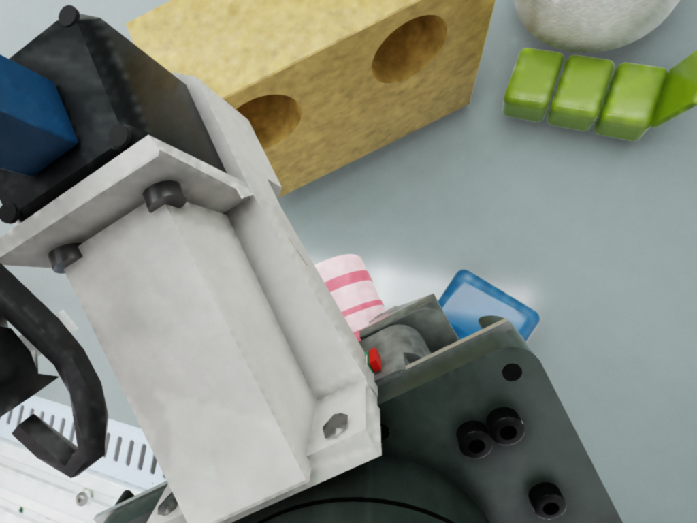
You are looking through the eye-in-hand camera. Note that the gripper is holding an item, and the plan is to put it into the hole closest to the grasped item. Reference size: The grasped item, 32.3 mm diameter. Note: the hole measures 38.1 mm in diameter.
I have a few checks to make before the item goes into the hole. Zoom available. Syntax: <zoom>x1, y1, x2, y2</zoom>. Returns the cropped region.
<zoom>140, 60, 470, 390</zoom>
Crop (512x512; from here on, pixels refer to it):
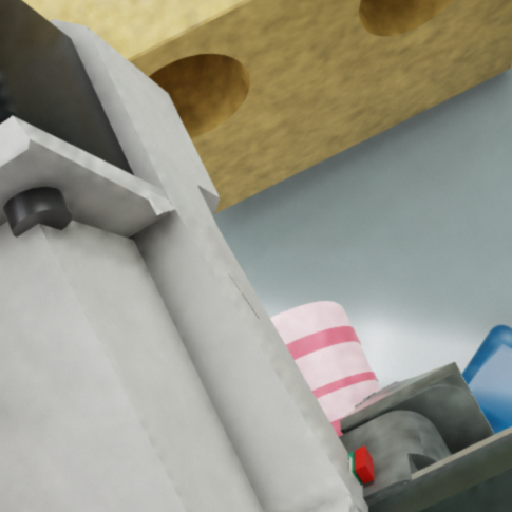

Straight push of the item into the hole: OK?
Yes. It's lined up and straight, so push it straight in.
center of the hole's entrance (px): (190, 100)
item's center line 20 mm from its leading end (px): (316, 392)
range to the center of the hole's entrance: 21.2 cm
